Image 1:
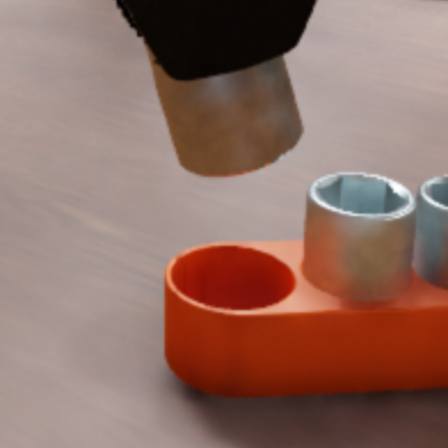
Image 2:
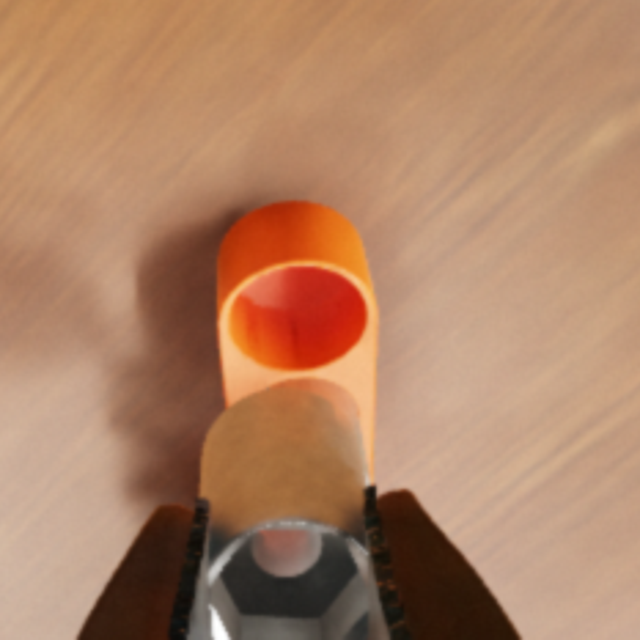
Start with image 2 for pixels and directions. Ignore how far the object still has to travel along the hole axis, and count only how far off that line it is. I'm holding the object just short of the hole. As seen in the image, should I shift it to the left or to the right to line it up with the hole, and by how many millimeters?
To the right, 3.2 mm
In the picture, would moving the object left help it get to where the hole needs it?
No
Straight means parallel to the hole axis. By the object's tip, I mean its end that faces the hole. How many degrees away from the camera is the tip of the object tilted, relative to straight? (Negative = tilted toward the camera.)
18°
